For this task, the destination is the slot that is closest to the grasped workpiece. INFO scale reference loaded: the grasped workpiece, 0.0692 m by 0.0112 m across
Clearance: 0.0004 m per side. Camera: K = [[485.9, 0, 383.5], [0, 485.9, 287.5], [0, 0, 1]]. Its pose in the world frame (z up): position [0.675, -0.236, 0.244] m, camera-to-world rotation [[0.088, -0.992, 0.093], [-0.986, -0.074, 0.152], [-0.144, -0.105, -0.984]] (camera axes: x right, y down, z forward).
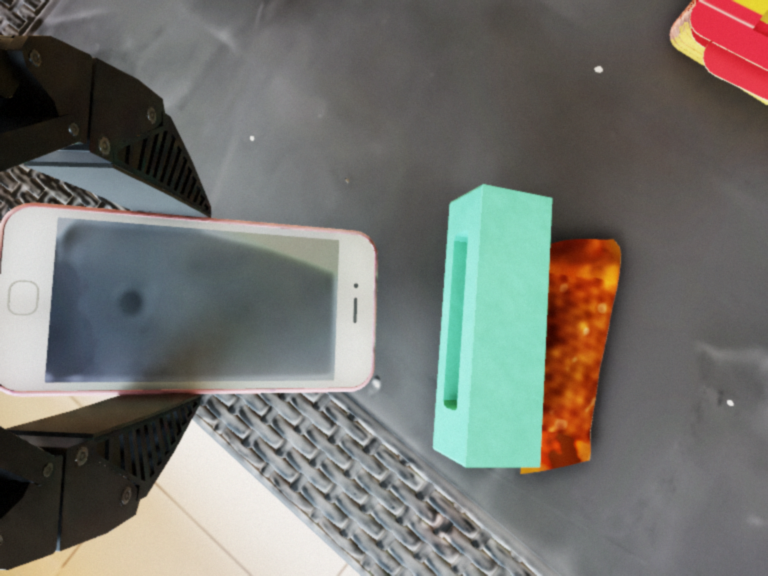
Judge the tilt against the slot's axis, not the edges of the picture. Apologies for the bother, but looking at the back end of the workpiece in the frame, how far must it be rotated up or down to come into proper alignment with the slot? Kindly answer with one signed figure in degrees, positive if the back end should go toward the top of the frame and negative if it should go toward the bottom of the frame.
+4°

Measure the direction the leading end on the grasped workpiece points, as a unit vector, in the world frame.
[0.06, -0.90, -0.44]

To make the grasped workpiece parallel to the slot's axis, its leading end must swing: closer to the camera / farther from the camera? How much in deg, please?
0°

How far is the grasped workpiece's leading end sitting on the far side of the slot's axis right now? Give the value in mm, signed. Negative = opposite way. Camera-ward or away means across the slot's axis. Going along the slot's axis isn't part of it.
32.4

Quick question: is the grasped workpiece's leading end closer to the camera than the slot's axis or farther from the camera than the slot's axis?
farther

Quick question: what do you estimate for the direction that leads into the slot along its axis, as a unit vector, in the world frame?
[0.00, -0.89, -0.45]

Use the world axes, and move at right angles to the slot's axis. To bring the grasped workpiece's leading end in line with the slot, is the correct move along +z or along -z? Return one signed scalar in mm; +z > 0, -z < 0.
28.9

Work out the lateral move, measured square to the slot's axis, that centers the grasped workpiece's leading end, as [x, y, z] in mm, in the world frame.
[-1.0, -14.5, 28.9]
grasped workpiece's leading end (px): [374, 311]
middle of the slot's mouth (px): [455, 318]
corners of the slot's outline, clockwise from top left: [454, 234], [468, 228], [456, 411], [442, 406]
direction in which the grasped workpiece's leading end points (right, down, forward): [0.95, 0.05, 0.30]
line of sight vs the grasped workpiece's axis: 73°
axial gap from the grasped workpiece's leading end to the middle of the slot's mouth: 23.7 mm
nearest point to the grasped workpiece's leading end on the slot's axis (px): [399, 312]
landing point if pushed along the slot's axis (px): [423, 316]
